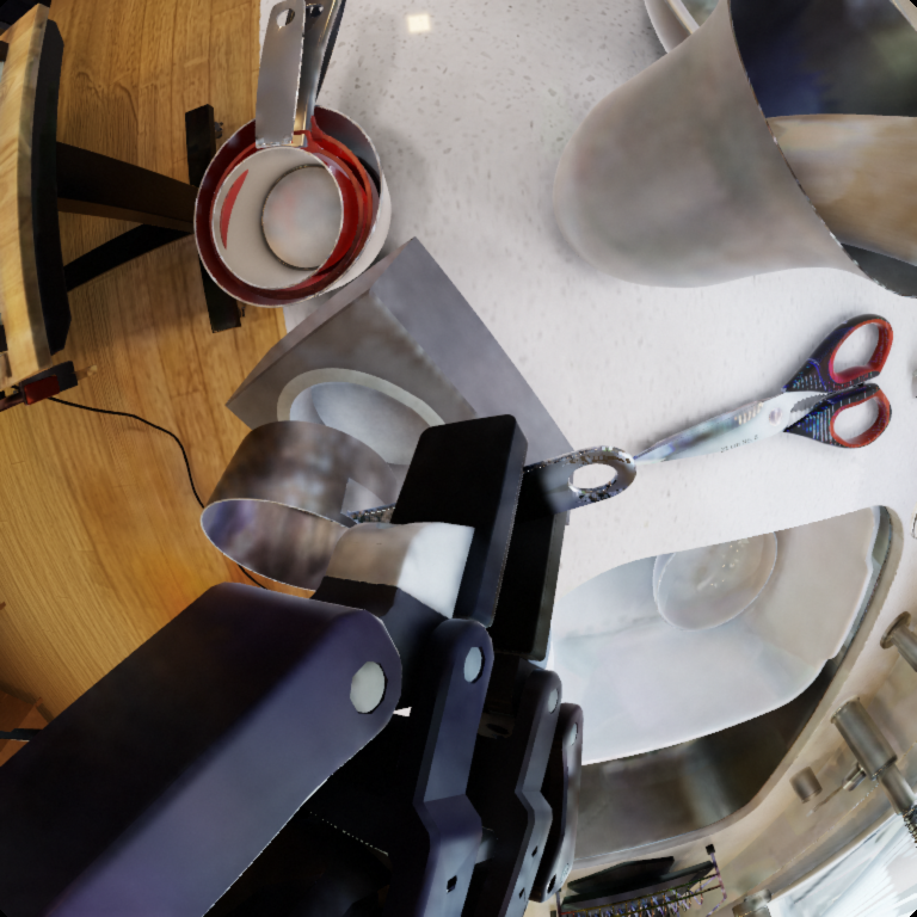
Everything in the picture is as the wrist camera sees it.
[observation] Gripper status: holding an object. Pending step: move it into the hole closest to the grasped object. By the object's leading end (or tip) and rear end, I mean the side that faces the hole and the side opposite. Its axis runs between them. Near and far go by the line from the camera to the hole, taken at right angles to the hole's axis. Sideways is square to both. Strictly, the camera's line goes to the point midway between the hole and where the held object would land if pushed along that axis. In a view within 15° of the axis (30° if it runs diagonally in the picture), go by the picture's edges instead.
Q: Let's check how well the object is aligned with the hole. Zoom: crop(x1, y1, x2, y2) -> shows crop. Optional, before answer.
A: crop(180, 270, 490, 580)
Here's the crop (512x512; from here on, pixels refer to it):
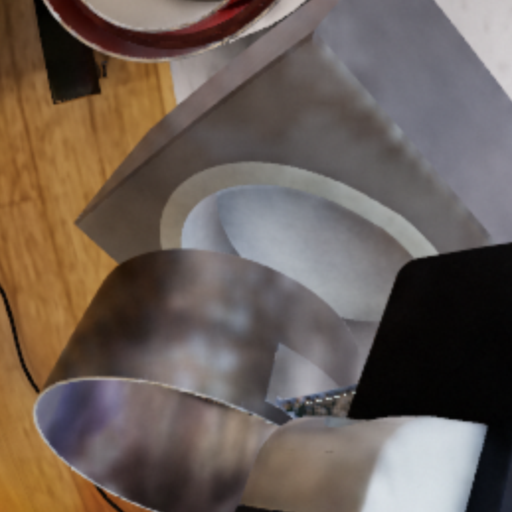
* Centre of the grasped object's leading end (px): (226, 338)
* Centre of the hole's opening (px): (304, 291)
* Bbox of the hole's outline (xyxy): [182, 184, 437, 376]
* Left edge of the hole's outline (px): (183, 226)
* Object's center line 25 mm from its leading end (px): (191, 457)
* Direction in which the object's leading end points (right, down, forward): [0.07, -0.78, 0.62]
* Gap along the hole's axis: 17.5 mm
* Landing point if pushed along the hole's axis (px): (262, 272)
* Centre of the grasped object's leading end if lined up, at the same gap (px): (271, 359)

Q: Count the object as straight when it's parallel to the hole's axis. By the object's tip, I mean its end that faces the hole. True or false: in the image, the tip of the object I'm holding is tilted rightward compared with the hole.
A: False

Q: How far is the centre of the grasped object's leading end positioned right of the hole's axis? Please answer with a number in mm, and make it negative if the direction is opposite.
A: -9.3
